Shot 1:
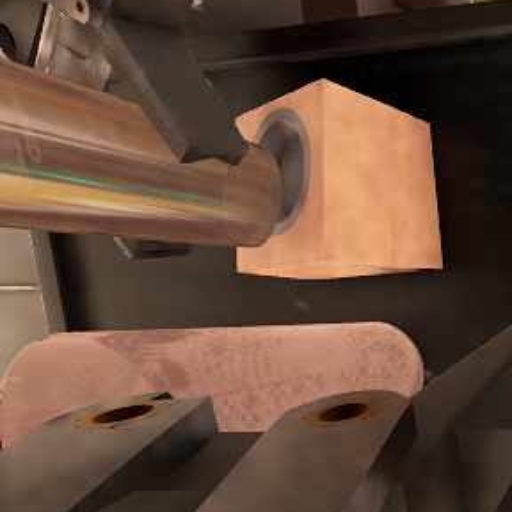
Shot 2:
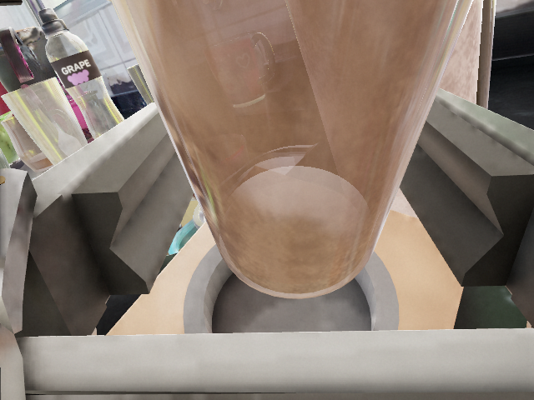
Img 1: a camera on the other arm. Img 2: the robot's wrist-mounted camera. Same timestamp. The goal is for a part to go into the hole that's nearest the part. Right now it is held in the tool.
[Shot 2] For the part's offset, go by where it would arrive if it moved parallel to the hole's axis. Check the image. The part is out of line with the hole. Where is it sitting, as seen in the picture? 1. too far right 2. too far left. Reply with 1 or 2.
1
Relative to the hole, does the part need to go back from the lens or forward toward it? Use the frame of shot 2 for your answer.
Forward toward the lens, 17.9 mm.
